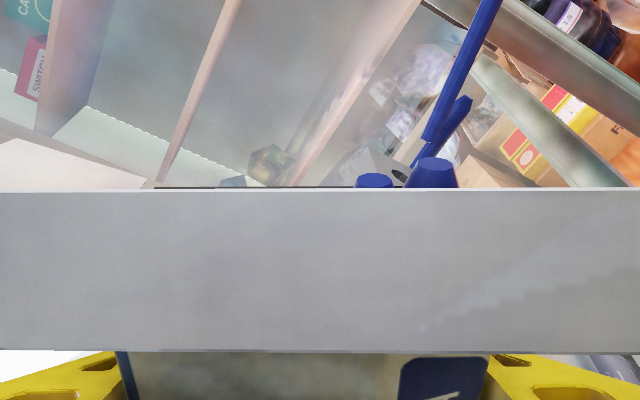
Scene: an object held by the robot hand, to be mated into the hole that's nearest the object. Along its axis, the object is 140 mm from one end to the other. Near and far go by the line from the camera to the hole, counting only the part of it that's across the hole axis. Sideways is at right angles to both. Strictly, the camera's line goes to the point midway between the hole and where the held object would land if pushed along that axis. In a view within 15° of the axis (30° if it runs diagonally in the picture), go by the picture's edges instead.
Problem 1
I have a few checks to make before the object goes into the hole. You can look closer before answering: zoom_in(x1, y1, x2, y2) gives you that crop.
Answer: zoom_in(350, 50, 500, 200)
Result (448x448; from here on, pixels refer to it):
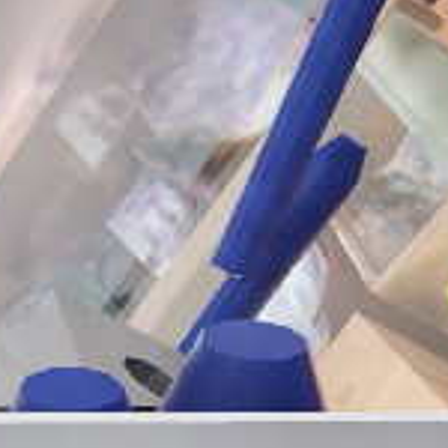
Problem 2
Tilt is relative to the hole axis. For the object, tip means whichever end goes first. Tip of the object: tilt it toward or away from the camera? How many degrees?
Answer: Away, 14°
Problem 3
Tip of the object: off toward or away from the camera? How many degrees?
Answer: Toward, 14°
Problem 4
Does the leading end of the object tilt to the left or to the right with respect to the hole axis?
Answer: Right
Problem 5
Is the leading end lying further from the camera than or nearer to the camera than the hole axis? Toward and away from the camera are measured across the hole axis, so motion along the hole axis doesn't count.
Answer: Further
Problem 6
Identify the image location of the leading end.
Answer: (230, 273)
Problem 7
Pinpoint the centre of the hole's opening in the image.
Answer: (156, 380)
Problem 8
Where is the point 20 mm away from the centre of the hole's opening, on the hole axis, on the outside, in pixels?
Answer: (223, 286)
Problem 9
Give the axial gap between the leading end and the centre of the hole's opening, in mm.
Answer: 22 mm
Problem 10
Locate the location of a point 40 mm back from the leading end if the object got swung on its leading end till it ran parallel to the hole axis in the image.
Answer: (379, 63)
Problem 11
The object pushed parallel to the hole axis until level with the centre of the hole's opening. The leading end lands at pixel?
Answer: (158, 374)
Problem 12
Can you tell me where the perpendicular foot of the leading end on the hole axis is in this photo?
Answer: (229, 278)
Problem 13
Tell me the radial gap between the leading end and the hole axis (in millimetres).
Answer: 4 mm
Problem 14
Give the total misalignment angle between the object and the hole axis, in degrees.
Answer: 17°
